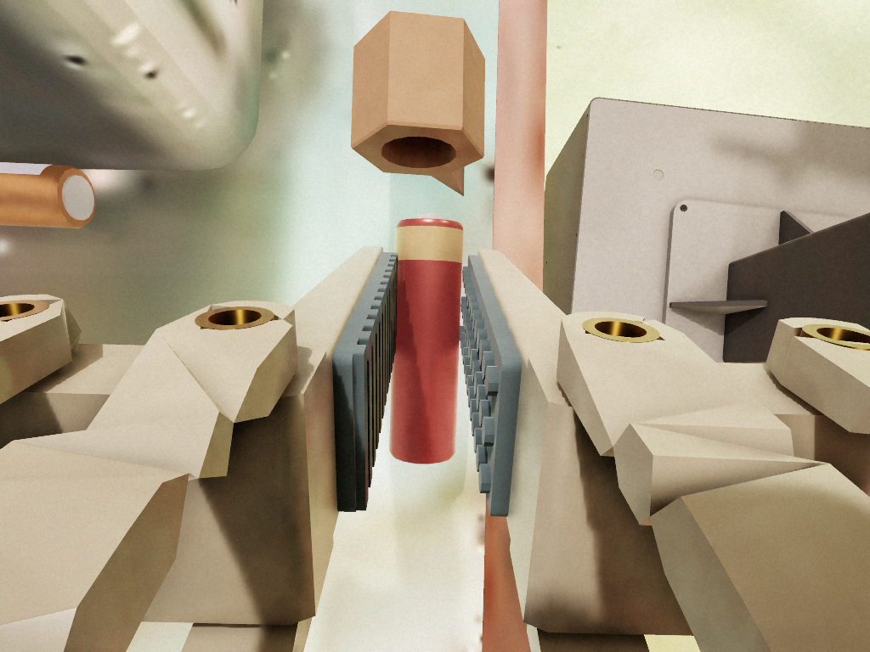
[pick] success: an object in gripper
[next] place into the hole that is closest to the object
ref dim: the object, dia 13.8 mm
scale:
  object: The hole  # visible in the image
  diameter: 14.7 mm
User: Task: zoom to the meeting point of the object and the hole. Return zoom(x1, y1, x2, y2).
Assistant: zoom(290, 30, 680, 420)
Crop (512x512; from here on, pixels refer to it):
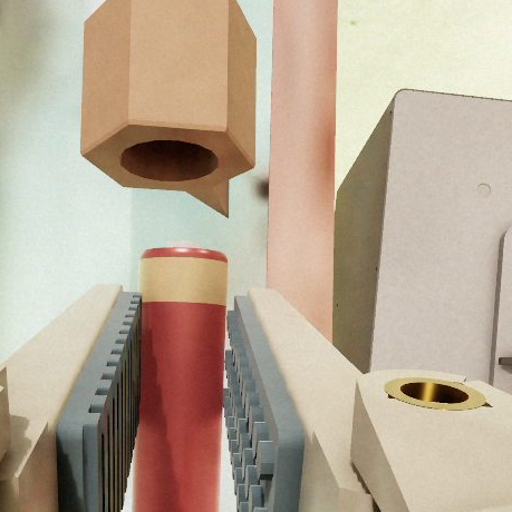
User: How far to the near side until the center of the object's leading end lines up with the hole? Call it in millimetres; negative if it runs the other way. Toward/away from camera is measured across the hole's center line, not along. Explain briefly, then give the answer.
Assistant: Leading end at (184, 243), hole at (169, 162)
Gap along the axis ≈ 10.7 mm
Pushed straight in, it lands at (185, 176)
Its miss has a component of 14.0 px to the far side
Scale that way ≈ 2.63 px/mm
Offset = 14.0 / 2.63 = 5.3 mm
Answer: +5.3
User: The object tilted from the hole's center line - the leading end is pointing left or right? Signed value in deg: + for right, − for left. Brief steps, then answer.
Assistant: Leading end at (184, 243)
30 mm back along its center line: (177, 434)
If it were straight, that would be at (180, 435)
The difference has a component of 2.5 px left
At about 6.45 px/mm, that's 2.5 / 6.45 = 0.4 mm
Its back end leans asin(0.4 / 30) = 1° that way, so its leading end points right
Answer: +1
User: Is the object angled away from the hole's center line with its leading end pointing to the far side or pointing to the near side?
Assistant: Near side
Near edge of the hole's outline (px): (168, 139)
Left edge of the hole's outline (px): (118, 160)
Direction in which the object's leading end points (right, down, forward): [0.03, -1.00, -0.05]
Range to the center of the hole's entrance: 10.8 cm
